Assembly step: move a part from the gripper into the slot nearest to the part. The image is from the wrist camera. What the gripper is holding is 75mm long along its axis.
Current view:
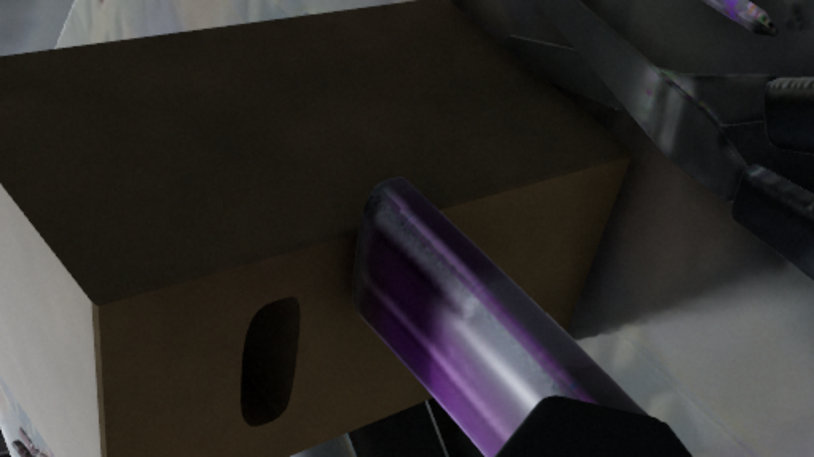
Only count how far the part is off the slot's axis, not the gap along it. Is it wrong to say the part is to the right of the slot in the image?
No

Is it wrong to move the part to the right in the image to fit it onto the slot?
Yes

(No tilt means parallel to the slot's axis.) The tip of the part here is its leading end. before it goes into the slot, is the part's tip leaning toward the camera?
no

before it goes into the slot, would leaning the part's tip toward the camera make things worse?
no

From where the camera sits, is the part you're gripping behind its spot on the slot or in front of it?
In front

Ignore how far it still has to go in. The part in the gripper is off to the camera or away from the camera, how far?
To the camera, 6.1 mm.
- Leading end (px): (376, 247)
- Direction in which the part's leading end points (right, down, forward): [-0.59, -0.67, 0.45]
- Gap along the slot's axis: 1.6 mm
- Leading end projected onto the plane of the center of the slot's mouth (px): (370, 240)
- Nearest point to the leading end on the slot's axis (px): (275, 373)
